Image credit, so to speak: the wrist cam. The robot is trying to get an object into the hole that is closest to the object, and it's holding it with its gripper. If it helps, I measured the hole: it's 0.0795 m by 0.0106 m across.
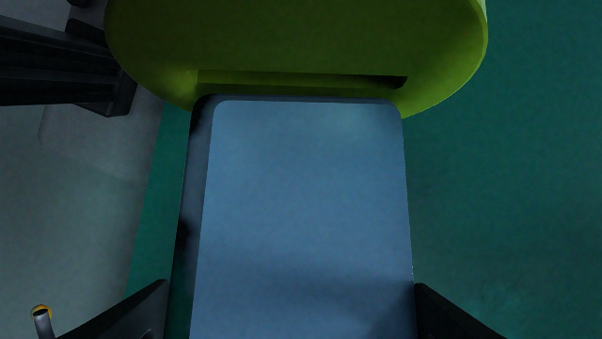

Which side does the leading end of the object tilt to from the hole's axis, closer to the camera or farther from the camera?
Farther
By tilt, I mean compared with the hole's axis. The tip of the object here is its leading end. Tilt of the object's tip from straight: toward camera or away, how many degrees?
Away, 5°
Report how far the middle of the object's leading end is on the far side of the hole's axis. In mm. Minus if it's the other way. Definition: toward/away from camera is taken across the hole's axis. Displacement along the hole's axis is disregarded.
+7
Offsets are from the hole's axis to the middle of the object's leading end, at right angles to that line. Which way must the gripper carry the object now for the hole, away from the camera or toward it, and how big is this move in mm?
Toward the camera, 7 mm.
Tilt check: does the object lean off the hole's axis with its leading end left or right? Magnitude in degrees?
0°
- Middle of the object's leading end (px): [296, 98]
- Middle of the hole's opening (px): [296, 79]
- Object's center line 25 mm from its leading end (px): [294, 159]
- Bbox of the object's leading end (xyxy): [205, 91, 389, 104]
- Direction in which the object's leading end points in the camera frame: [0.02, -0.95, 0.31]
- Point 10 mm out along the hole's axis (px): [295, 105]
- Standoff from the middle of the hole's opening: 4 mm
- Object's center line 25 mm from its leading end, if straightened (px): [294, 161]
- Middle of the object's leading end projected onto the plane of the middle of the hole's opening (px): [296, 87]
